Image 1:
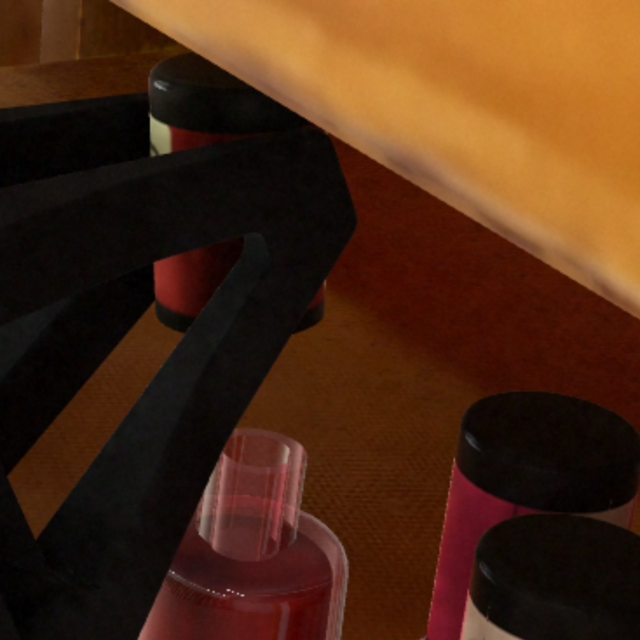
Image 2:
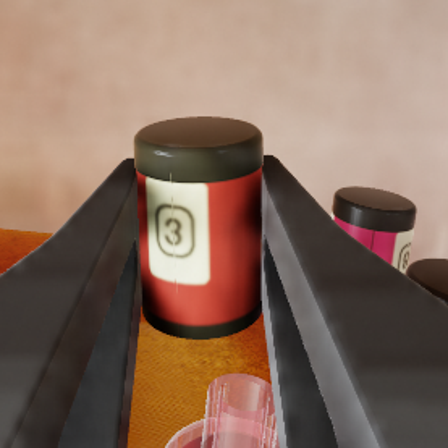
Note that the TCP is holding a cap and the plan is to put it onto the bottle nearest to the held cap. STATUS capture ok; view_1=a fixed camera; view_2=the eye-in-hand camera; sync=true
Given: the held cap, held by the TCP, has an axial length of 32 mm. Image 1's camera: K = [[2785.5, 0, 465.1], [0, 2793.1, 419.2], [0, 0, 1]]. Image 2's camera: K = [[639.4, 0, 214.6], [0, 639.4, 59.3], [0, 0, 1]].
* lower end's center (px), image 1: (240, 311)
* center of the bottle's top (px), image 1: (256, 450)
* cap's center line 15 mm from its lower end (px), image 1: (239, 198)
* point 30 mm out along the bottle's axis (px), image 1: (285, 233)
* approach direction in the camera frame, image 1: [-0.15, 0.90, 0.42]
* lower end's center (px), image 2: (202, 303)
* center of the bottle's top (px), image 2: (244, 394)
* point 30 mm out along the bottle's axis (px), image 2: (263, 232)
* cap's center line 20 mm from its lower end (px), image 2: (200, 196)
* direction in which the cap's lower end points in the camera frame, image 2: [0.02, 0.99, 0.16]
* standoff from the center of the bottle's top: 15 mm
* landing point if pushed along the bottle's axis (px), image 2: (193, 384)
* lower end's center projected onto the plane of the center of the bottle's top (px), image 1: (226, 419)
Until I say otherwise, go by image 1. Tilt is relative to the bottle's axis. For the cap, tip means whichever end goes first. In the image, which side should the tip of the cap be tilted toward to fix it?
Left
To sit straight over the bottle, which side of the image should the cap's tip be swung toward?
Left
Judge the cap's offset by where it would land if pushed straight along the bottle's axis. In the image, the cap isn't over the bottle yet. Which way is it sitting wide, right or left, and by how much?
Left, 4 mm
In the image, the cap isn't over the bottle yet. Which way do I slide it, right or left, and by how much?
Right, 4 mm
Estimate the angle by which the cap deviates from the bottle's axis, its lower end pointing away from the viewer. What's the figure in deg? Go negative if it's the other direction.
-4
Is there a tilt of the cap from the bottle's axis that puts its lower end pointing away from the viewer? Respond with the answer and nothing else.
no
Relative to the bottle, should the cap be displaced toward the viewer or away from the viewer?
Toward the viewer
